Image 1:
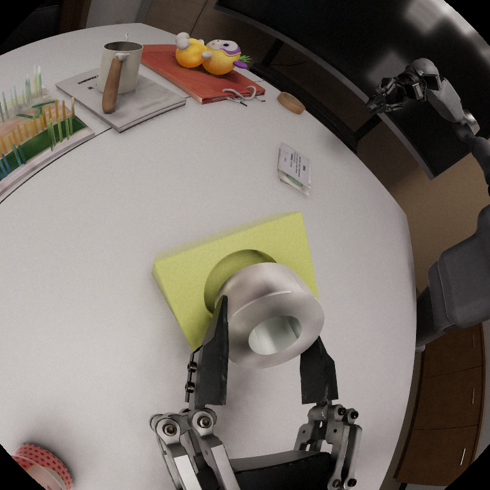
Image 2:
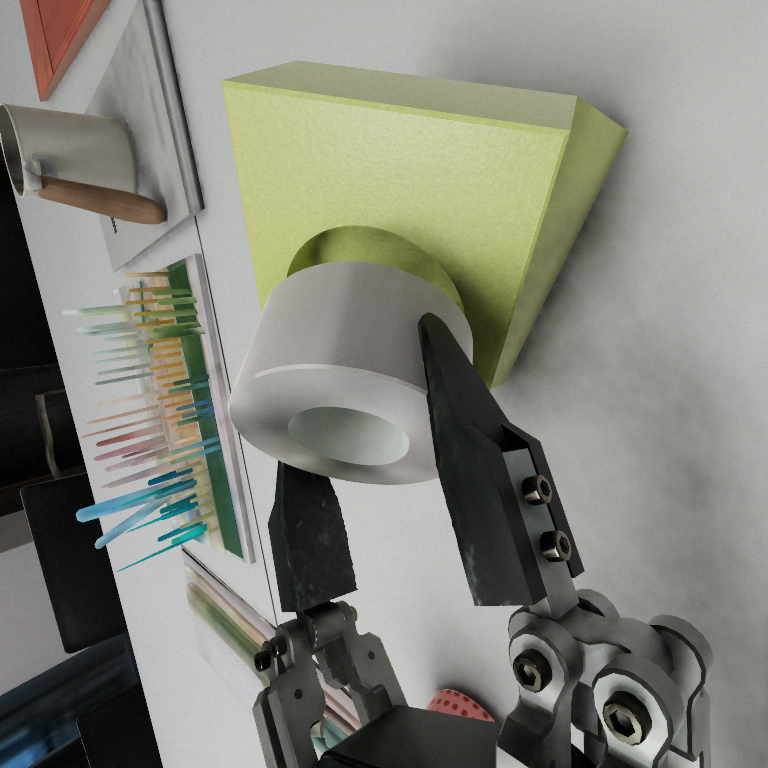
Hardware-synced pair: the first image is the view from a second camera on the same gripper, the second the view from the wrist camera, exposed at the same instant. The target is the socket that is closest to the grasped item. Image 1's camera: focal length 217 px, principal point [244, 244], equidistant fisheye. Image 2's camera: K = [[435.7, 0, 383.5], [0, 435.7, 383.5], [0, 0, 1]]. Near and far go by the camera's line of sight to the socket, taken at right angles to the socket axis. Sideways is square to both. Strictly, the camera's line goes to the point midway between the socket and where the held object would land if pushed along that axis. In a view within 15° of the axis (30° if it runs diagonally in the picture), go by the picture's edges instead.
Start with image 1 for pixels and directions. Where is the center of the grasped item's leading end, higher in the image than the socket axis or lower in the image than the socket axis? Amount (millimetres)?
3.3 mm lower

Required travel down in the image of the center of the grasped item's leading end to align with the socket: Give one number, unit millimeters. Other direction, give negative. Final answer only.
-3.3

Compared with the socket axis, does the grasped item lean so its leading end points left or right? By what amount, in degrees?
8° right

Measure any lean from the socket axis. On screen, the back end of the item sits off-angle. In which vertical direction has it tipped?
Down
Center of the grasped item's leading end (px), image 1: [260, 302]
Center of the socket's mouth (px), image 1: [246, 292]
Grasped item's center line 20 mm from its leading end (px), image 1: [269, 322]
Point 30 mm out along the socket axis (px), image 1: [264, 306]
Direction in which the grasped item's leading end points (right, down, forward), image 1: [-0.21, -0.38, 0.90]
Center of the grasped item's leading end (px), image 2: [366, 342]
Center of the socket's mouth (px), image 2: [371, 320]
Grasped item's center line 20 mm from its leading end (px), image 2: [356, 398]
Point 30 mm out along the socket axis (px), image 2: [333, 376]
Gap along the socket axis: 15.4 mm
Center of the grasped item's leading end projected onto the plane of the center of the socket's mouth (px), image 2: [383, 315]
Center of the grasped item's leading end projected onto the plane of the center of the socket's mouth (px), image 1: [252, 295]
